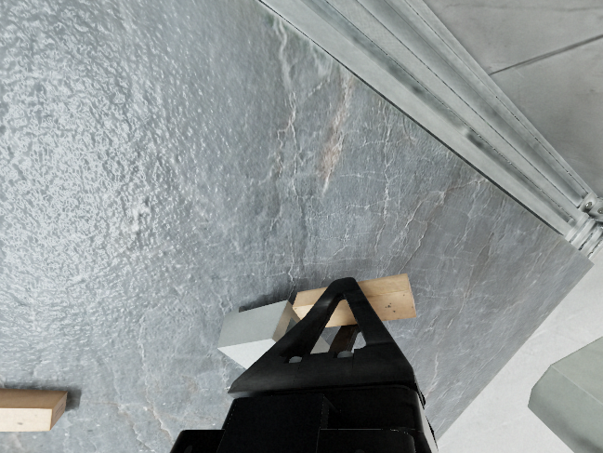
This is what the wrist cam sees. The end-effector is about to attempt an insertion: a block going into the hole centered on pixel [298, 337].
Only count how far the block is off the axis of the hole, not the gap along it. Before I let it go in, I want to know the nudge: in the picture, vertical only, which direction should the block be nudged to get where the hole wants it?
Down
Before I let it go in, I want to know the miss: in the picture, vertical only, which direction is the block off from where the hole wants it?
Up
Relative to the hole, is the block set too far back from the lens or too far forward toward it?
Too far back from the lens, 5.2 mm.
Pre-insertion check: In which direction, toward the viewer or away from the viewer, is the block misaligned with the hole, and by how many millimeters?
Away from the viewer, 5.2 mm
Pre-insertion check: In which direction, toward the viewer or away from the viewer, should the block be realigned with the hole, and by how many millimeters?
Toward the viewer, 5.2 mm
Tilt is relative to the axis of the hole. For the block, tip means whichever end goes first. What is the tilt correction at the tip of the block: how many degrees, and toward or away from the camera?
7° away from the camera
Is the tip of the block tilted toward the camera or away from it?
toward
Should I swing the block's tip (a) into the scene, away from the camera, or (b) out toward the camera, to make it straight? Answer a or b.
a
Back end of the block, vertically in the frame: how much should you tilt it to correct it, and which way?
4°, up
